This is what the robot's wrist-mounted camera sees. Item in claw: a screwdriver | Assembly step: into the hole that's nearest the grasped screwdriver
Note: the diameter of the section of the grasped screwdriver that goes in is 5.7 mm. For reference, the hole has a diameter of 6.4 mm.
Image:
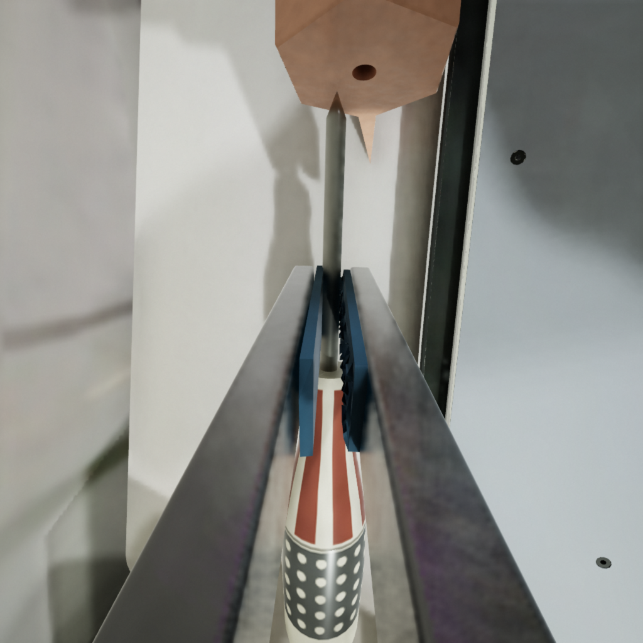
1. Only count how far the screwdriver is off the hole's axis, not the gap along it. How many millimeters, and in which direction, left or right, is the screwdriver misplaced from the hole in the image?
7 mm, left
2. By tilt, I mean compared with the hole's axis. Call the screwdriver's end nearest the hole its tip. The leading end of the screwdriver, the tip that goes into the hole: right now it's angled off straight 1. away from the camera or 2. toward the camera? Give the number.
2
